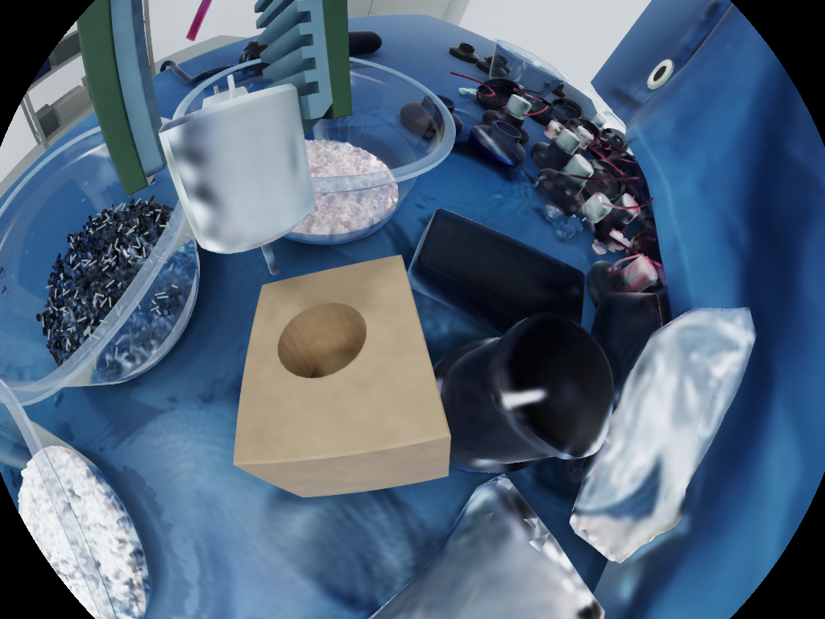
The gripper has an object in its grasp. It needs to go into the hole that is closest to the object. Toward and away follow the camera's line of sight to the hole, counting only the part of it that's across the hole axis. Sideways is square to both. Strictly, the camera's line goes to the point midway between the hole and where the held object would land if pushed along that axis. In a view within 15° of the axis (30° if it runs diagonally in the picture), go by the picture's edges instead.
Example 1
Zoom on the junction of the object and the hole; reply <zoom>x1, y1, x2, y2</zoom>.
<zoom>0, 20, 480, 500</zoom>
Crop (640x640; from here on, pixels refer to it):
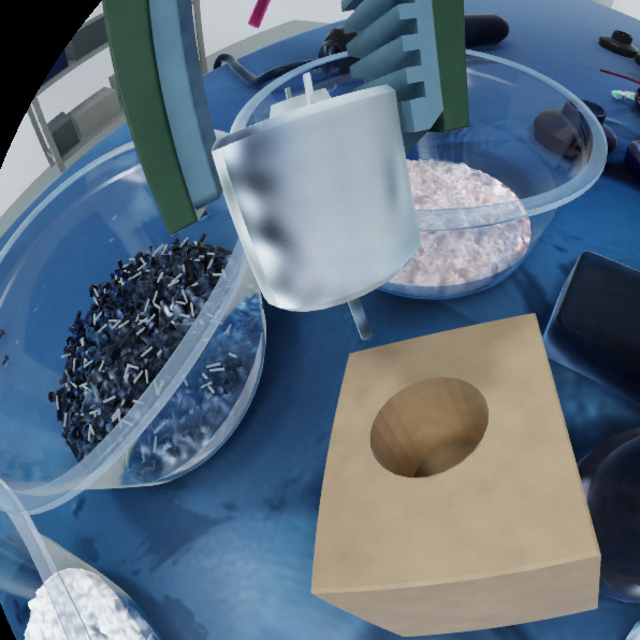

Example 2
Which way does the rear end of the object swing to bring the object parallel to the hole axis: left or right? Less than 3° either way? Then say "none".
Left

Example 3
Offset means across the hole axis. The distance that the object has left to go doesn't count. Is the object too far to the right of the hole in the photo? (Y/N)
N

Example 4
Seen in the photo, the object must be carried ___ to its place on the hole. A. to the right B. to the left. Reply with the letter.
A

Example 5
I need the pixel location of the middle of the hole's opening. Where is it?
[427, 422]

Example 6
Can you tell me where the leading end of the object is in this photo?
[366, 336]

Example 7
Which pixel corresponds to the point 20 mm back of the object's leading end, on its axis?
[328, 220]

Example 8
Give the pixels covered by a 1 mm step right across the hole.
4.9

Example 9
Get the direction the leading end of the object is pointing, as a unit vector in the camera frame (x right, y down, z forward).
[0.02, 0.71, 0.71]

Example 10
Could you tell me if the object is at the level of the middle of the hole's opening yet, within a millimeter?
No

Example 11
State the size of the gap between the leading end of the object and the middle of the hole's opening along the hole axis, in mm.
24.3 mm

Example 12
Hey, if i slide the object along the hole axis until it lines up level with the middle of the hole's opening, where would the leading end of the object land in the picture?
[414, 429]

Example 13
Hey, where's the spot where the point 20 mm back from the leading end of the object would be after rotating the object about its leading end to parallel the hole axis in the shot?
[318, 224]

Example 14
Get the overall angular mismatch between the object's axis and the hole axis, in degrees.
4°
